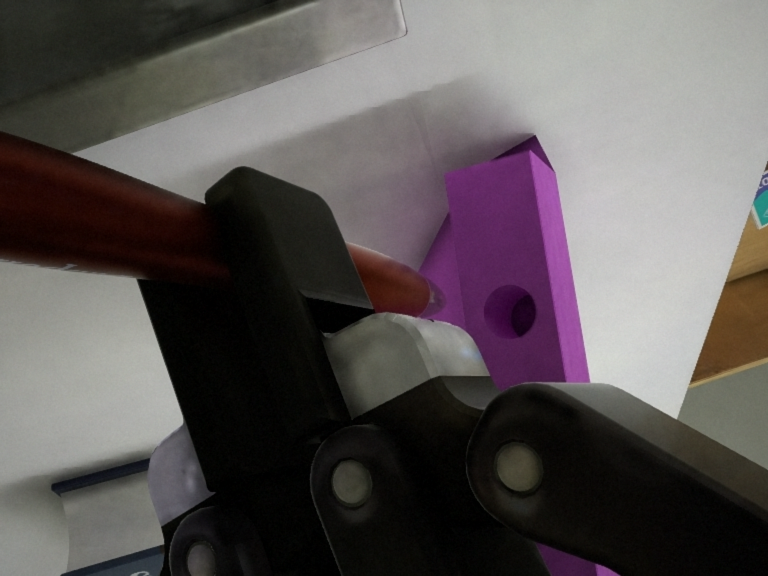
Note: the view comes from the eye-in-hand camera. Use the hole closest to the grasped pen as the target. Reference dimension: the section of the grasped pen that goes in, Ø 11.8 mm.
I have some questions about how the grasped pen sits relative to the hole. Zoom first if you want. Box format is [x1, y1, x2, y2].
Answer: [300, 130, 600, 430]
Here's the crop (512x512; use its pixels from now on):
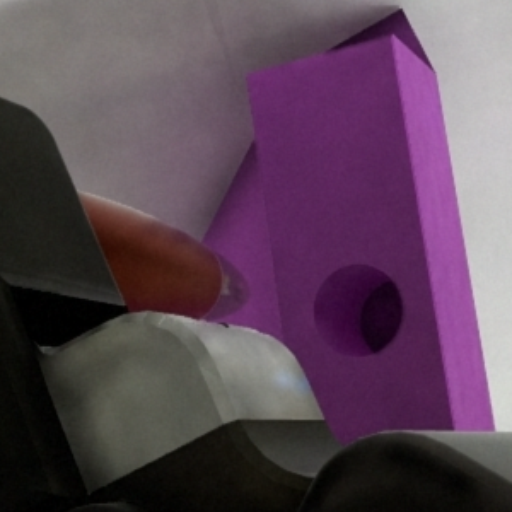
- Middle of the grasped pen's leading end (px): (237, 294)
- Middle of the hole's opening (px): (357, 310)
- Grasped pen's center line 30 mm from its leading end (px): (128, 266)
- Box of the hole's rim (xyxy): [313, 264, 402, 356]
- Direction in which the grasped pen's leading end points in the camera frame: [0.47, 0.12, 0.88]
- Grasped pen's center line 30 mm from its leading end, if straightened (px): (131, 270)
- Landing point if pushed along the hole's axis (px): (320, 312)

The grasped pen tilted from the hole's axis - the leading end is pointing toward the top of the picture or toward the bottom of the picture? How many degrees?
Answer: Down, 1°

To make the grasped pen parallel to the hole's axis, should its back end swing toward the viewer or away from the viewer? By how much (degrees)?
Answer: Toward, 1°

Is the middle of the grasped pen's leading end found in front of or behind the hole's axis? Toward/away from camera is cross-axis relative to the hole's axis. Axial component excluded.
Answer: Behind

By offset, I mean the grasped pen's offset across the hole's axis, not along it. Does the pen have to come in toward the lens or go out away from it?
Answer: in

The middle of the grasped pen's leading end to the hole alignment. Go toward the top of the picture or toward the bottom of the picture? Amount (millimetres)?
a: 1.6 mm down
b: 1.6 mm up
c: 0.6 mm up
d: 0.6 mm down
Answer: b

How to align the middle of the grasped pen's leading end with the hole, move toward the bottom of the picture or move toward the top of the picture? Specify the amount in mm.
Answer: Up, 1.6 mm
